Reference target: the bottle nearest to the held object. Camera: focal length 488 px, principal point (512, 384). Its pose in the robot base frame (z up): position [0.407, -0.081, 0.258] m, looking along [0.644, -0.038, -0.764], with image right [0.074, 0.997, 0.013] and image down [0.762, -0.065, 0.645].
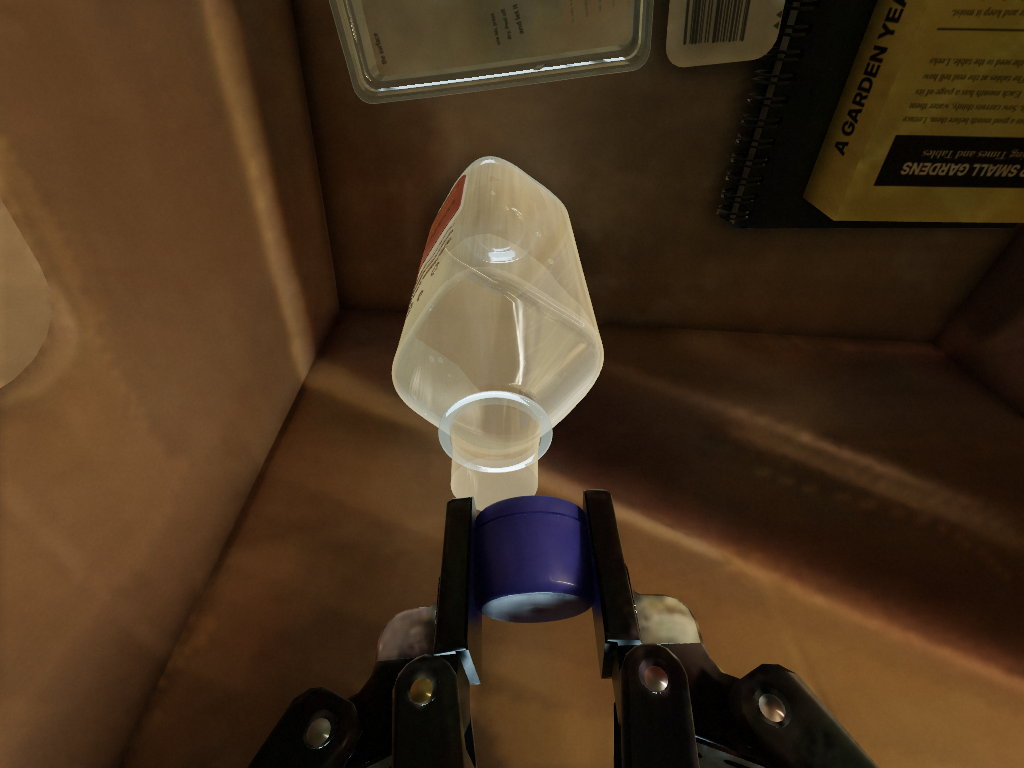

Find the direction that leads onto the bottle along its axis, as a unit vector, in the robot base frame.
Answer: [0.00, 0.00, -1.00]

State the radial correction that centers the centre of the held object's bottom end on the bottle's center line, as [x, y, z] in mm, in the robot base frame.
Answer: [-6.6, -8.8, 0.0]

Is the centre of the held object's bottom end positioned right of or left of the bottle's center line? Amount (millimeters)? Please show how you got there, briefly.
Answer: Leading end at (530, 519), bottle at (494, 486)
Gap along the axis ≈ 6.4 mm
Pushed straight on, it lands at (529, 499)
Its miss has a component of 34.6 px right
Scale that way ≈ 3.75 px/mm
Offset = 34.6 / 3.75 = 9.2 mm
Answer: Right, 9.2 mm

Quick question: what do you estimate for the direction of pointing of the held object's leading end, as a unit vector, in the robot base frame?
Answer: [-0.18, 0.00, -0.98]

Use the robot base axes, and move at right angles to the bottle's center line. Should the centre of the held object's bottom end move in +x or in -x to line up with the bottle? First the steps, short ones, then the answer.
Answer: Move right ≈ -9.2 mm, along [0.06, 1.00, 0.00]
Move away from the camera ≈ -6.0 mm, along [1.00, -0.06, 0.00]
x: -9.2 × 0.06 + -6.0 × 1.0 = -6.6 mm
Answer: -x

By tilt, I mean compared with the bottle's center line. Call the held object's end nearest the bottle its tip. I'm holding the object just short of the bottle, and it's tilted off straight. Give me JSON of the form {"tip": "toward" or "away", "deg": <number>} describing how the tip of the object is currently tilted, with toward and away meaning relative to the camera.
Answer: {"tip": "toward", "deg": 10}

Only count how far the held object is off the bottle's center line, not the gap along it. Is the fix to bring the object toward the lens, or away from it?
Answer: Toward the lens, 6.0 mm.

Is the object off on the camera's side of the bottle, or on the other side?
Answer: the other side
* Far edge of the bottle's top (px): (496, 512)
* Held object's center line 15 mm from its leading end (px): (533, 578)
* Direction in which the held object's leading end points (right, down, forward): [-0.03, -0.77, 0.64]
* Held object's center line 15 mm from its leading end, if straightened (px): (533, 574)
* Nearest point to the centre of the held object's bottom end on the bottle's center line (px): (494, 506)
